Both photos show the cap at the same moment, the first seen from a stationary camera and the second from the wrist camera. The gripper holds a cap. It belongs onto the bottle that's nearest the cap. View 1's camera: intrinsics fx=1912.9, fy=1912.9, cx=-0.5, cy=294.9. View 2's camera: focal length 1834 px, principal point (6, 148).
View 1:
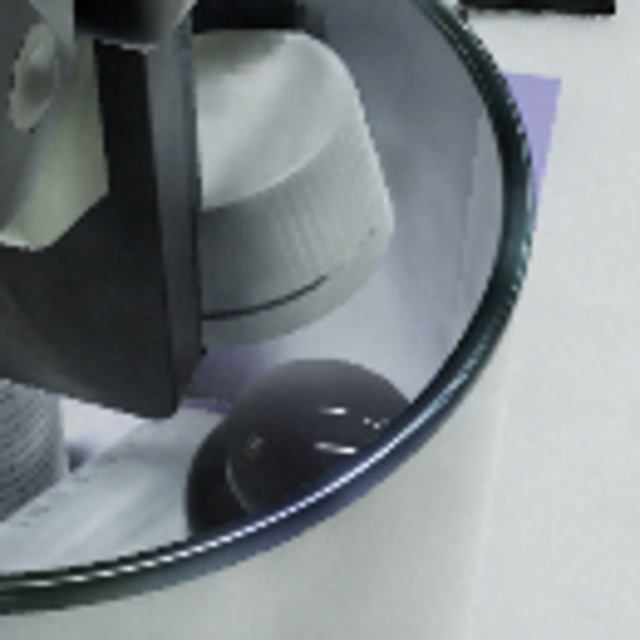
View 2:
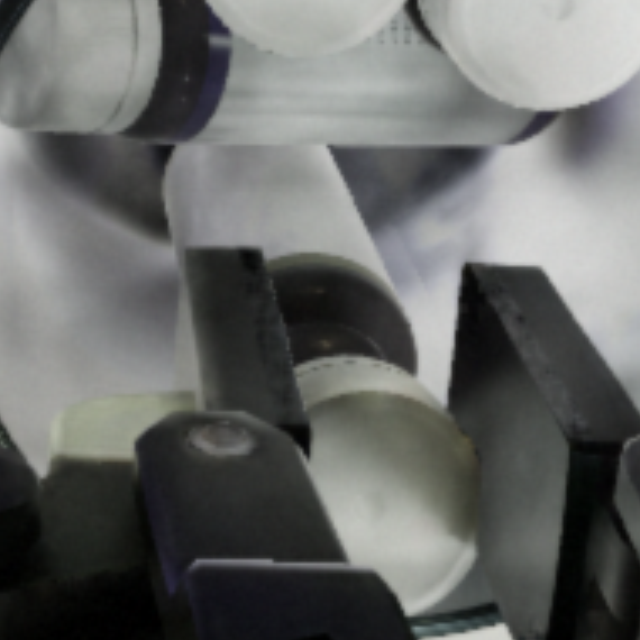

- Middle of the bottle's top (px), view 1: (321, 429)
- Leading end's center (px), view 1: (251, 248)
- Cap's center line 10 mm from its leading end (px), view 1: (218, 149)
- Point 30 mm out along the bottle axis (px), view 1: (333, 173)
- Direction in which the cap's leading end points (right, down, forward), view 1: [0.33, 0.70, 0.63]
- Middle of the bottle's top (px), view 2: (323, 409)
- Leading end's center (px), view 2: (343, 468)
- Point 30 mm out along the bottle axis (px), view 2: (375, 564)
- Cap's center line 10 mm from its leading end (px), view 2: (362, 497)
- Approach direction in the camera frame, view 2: [0.01, -0.34, 0.94]
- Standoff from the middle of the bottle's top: 22.3 mm
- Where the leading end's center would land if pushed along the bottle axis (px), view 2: (308, 362)
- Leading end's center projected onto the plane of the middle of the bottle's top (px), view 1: (251, 430)

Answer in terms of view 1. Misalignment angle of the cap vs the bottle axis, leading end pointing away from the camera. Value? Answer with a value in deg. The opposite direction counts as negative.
-4

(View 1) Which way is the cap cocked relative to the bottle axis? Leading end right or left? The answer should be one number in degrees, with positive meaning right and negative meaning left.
14

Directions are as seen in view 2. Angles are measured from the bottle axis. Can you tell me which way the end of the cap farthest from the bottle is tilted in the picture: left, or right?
Right

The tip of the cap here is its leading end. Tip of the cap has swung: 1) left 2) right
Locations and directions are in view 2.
1
